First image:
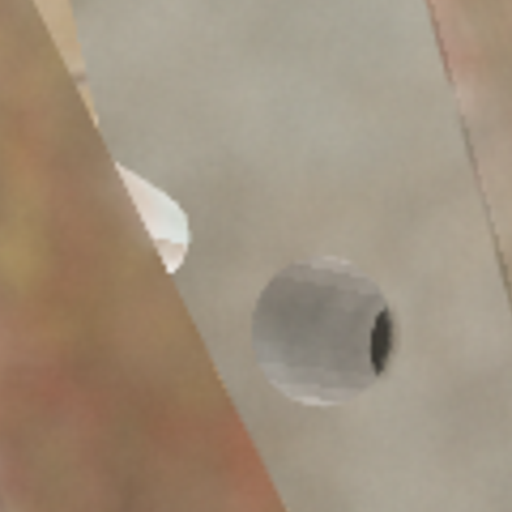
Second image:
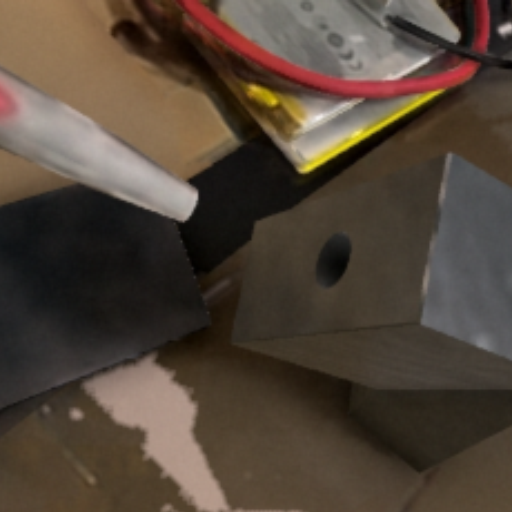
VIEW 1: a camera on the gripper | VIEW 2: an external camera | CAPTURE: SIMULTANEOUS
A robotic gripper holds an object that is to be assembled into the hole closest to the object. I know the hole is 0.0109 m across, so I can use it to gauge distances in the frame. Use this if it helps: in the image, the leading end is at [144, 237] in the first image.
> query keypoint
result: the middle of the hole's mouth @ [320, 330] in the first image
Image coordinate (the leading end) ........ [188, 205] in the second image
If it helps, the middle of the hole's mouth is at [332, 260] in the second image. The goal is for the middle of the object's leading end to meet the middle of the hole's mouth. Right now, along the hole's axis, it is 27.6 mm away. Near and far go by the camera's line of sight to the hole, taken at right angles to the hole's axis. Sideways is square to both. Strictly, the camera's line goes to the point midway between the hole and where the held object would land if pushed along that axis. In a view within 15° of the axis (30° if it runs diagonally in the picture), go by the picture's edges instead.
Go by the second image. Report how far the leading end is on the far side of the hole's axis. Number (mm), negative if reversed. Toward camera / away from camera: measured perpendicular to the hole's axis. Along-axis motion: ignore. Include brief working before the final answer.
The second image: leading end at [188, 205], hole at [332, 260]
The first image: leading end at [144, 237], hole at [320, 330]
Let g be the gap along the axis, d the offset away from the second image's camera, and s the offset downward in the second image
s ≈ 0.9 mm
In the second image it looks 25.9 mm out along the axis: 0.86 g + 0.51 d = 25.9
In the first image it looks -4.2 mm across the axis (down is positive): -1.0 d + 0.07 s = -4.2
Solving: g = 27.6 mm, d = 4.3 mm
=> 4.3
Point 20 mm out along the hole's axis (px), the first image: [203, 312]
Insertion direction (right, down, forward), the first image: [0.55, 0.15, 0.82]
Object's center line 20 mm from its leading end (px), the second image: [73, 146]
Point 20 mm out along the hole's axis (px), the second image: [239, 220]
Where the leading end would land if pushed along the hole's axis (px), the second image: [320, 260]
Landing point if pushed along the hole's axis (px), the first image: [314, 272]
